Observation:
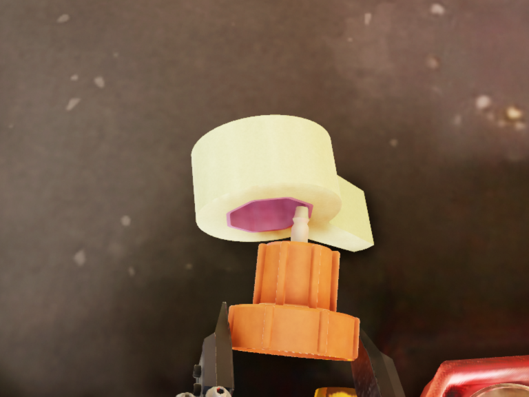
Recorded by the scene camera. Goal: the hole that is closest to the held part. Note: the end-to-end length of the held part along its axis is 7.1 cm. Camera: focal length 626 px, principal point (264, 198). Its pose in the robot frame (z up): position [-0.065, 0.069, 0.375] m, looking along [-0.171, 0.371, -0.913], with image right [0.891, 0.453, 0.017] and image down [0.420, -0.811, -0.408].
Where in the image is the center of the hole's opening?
(269, 215)

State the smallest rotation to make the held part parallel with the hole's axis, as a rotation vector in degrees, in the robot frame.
[-7, -5, 12]

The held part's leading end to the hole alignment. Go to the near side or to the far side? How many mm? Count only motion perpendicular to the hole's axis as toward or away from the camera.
Far side, 12.1 mm

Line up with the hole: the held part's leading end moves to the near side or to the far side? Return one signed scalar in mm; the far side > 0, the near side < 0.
12.1

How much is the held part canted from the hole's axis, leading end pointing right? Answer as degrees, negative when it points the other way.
13

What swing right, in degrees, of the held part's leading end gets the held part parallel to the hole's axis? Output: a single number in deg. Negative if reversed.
-13

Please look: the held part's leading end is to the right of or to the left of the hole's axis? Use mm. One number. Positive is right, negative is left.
16.8

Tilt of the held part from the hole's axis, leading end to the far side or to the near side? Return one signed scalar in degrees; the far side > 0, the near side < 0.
-7

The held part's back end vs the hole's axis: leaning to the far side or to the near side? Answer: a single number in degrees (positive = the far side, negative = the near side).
7

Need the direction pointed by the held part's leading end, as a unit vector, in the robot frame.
[-0.36, 0.92, 0.15]

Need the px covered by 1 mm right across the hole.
1.9

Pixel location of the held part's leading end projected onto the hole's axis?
(270, 221)

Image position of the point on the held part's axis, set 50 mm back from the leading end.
(293, 309)

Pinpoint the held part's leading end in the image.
(301, 207)

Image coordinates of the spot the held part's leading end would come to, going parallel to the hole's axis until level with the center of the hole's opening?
(301, 202)
